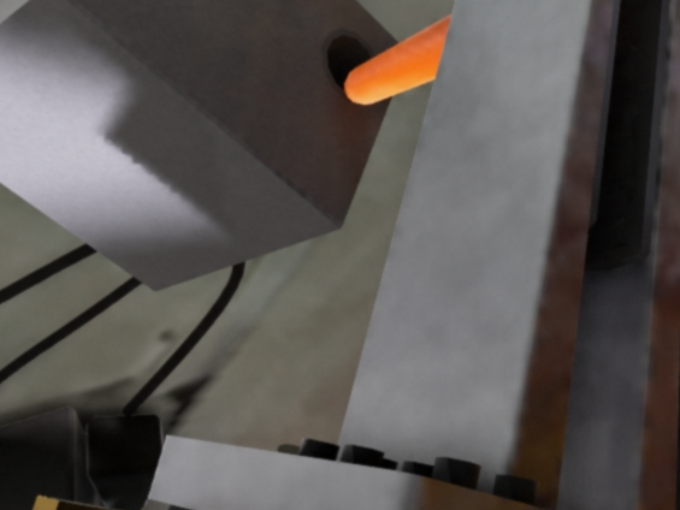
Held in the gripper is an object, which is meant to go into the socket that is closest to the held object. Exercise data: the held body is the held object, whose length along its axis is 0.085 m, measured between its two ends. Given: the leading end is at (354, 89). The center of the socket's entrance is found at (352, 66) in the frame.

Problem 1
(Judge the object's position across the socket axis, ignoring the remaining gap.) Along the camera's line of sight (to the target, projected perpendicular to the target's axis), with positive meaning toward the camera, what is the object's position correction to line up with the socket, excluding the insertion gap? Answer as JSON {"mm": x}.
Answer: {"mm": -4.2}

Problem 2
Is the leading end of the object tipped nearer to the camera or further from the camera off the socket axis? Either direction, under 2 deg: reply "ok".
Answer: ok

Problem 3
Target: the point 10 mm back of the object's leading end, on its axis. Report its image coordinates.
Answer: (394, 71)

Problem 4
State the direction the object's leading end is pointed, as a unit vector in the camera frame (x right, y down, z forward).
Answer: [-0.73, 0.35, 0.59]

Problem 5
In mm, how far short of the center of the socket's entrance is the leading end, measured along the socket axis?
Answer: 1.8 mm

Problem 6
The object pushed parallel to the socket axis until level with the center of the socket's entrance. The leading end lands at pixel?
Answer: (348, 93)

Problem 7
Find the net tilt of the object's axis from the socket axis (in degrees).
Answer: 0
